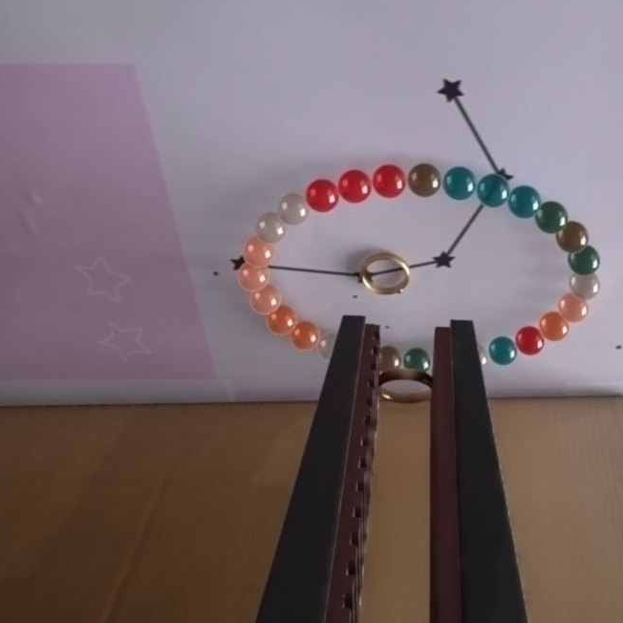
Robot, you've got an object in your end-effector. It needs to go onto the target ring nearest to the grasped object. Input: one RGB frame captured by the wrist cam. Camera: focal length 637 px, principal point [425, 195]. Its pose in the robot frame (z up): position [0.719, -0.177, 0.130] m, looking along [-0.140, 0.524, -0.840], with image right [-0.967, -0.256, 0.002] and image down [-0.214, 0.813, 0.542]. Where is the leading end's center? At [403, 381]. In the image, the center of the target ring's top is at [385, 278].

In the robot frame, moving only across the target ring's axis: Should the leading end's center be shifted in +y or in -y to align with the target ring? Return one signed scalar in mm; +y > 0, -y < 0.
1.1
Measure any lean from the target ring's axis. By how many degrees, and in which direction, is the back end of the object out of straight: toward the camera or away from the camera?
15.7°, away from the camera
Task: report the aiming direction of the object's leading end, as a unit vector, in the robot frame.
[0.04, -0.27, -0.96]
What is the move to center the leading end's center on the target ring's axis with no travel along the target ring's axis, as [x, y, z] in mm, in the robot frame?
[5.2, 1.1, 0.0]
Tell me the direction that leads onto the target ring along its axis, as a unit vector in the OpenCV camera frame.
[0.00, -0.54, 0.84]
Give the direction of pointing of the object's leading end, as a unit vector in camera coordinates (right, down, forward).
[0.02, -0.75, 0.66]
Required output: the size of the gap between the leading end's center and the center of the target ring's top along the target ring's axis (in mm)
32.5 mm
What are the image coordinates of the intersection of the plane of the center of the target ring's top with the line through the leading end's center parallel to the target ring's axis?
[407, 279]
